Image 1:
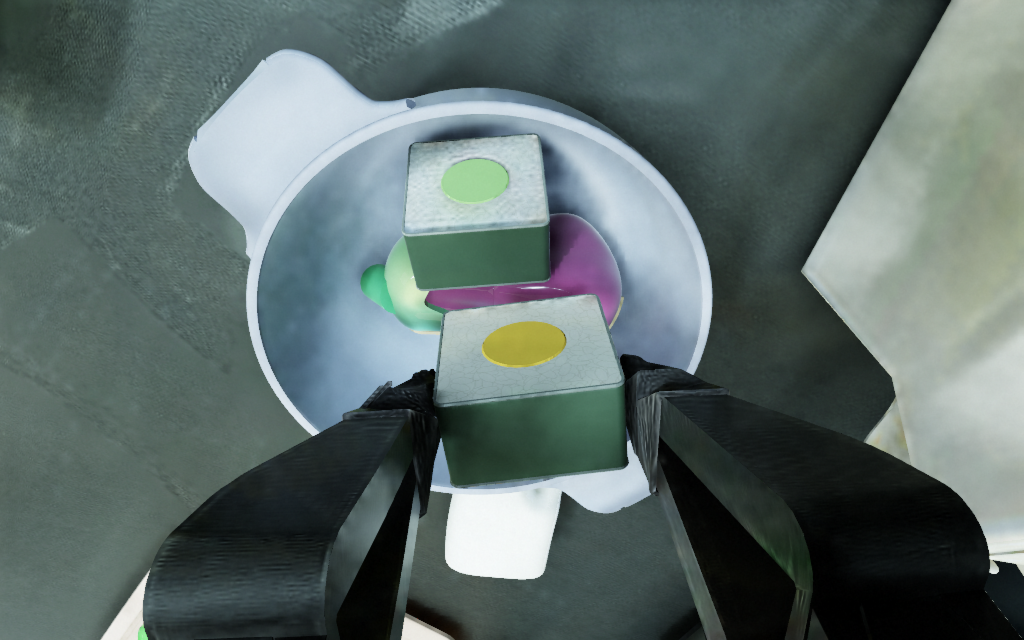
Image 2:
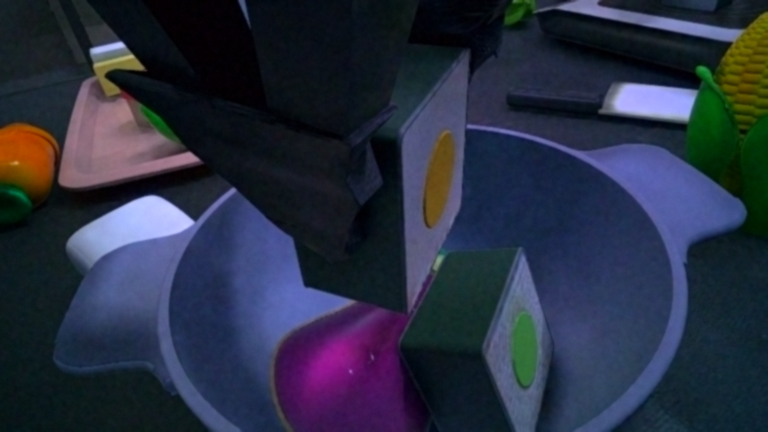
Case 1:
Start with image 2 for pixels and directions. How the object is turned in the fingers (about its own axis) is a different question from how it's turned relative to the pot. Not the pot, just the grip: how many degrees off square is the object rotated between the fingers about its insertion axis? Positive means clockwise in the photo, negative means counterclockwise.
-5°
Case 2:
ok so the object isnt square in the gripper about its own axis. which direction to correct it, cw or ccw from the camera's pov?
cw
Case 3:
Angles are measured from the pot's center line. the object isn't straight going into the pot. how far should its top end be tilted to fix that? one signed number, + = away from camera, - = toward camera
+2°
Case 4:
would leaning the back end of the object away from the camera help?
yes
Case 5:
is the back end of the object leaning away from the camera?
no
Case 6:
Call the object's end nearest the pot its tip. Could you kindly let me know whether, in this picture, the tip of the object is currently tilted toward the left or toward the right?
The tip is tilted toward the left.
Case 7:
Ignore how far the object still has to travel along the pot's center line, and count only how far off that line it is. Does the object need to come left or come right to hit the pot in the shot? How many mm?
Right, 4.1 mm
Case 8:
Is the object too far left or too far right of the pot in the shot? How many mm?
Left, 4.1 mm
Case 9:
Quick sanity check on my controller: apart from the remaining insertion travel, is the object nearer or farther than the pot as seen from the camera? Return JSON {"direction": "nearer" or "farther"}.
{"direction": "nearer"}
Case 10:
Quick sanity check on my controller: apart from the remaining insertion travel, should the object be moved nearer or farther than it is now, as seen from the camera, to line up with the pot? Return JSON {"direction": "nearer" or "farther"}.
{"direction": "farther"}
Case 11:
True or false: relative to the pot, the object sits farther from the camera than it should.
False
